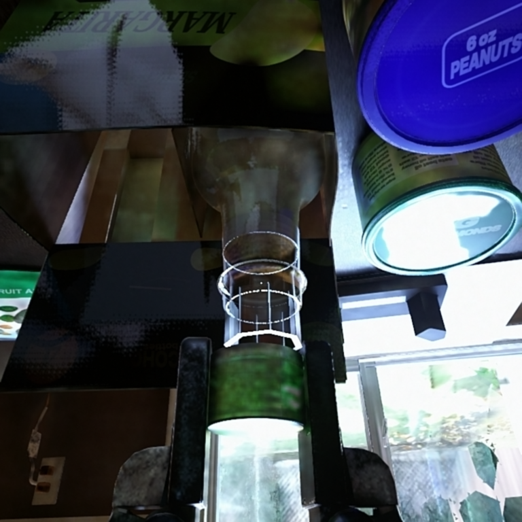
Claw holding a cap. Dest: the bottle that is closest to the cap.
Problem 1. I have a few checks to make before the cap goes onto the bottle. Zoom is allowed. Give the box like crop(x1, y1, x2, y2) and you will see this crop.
crop(180, 300, 370, 490)
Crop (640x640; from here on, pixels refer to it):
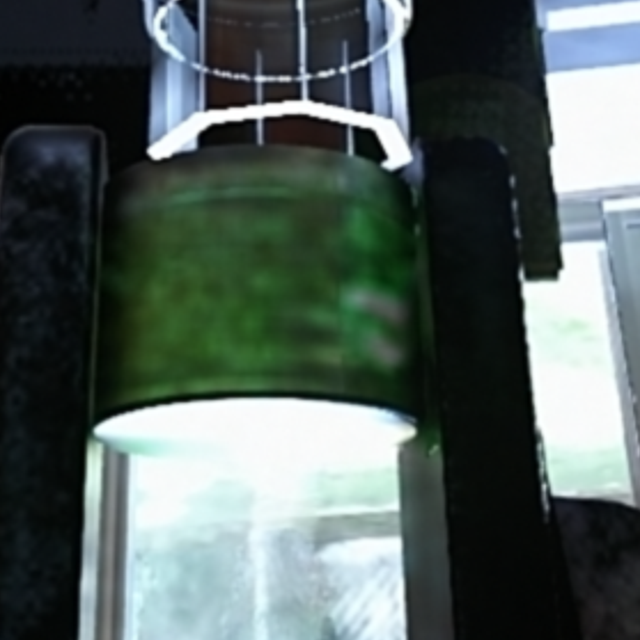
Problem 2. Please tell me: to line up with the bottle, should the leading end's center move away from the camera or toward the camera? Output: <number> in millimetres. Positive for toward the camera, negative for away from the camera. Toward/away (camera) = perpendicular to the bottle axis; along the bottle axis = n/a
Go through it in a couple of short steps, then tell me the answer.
Leading end at [255, 202], bottle at [281, 155]
Gap along the axis ≈ 2.1 mm
Pushed straight on, it lands at [254, 177]
Its miss has a component of 21.3 px away from the camera
Scale that way ≈ 4.57 px/mm
Offset = 21.3 / 4.57 = 4.7 mm
Answer: 4.7
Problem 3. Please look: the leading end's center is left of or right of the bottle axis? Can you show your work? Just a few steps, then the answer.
Leading end at [255, 202], bottle at [281, 155]
Gap along the axis ≈ 2.1 mm
Pushed straight on, it lands at [254, 177]
Its miss has a component of 27.7 px left
Scale that way ≈ 12.5 px/mm
Offset = 27.7 / 12.5 = 2.2 mm
Answer: left
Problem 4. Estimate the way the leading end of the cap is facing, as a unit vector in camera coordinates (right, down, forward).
[-0.01, -0.84, 0.54]
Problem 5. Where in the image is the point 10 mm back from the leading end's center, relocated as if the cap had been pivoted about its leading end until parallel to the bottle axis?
[256, 328]
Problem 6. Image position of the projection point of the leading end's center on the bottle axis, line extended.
[282, 181]
